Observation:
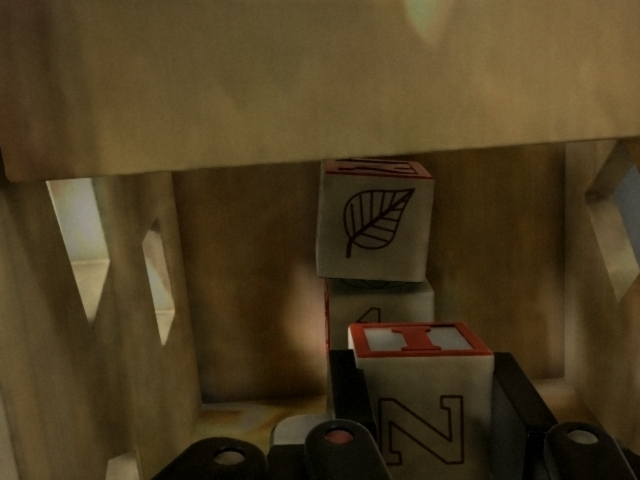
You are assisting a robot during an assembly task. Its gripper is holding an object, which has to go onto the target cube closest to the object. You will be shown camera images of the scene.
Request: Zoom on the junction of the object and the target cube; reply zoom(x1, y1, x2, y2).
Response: zoom(290, 230, 540, 480)
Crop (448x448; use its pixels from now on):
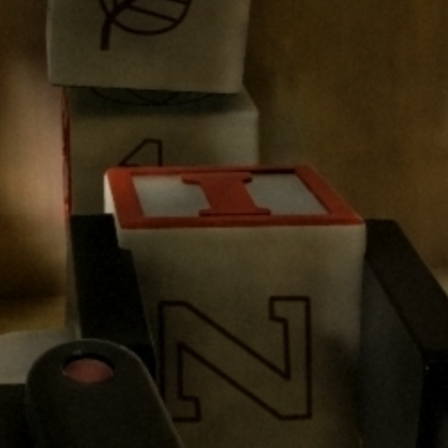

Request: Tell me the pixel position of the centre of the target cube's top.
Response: [164, 204]

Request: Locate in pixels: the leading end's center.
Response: [208, 270]

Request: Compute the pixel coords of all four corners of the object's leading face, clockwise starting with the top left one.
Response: [104, 166], [313, 162], [310, 373], [105, 377]

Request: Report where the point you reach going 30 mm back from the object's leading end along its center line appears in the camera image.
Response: [244, 349]

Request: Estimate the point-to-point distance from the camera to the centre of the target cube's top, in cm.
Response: 21.4 cm

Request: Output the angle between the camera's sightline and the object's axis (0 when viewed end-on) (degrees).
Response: 20°

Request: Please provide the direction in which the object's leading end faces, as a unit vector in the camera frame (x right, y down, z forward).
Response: [-0.03, -0.13, 0.99]

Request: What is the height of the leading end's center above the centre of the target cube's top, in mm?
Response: 23.2 mm

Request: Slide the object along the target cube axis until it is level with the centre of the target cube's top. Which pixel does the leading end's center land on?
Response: [189, 207]

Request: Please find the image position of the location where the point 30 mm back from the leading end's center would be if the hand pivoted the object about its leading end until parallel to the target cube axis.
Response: [240, 379]

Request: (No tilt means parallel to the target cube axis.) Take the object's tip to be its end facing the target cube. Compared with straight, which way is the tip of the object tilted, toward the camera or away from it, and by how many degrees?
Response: Away from the camera, 7°

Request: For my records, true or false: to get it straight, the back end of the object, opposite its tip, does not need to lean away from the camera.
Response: False

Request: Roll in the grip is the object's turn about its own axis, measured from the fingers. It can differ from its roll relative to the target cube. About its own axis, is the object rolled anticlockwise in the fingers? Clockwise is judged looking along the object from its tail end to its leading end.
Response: yes

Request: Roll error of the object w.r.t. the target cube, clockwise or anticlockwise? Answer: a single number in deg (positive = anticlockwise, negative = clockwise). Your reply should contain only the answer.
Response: -1

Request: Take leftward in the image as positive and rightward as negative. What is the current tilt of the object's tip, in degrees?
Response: 2°

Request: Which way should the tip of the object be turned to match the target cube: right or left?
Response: Right

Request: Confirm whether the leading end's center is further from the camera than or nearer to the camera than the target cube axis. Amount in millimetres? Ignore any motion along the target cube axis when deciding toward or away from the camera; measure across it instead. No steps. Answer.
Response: further, 1.6 mm

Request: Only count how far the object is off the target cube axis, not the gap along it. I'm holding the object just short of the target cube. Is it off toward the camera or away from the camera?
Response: It's off away from the camera.

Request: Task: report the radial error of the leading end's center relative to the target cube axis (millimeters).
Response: 4.1 mm
